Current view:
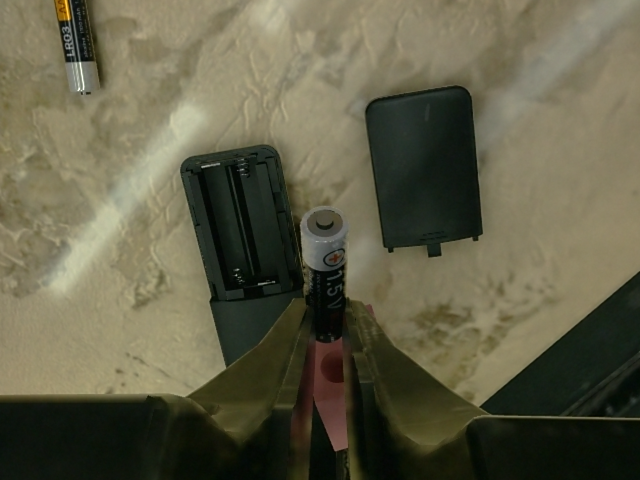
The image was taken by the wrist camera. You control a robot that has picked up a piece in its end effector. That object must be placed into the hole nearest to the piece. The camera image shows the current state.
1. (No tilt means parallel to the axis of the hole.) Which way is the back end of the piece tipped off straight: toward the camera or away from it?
The back end is tipped toward the camera.

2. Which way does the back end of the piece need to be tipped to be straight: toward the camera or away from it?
The back end needs to be tipped away from the camera.

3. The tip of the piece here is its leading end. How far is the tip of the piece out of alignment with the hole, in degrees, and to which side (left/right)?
8 degrees, left

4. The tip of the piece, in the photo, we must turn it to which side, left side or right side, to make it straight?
right
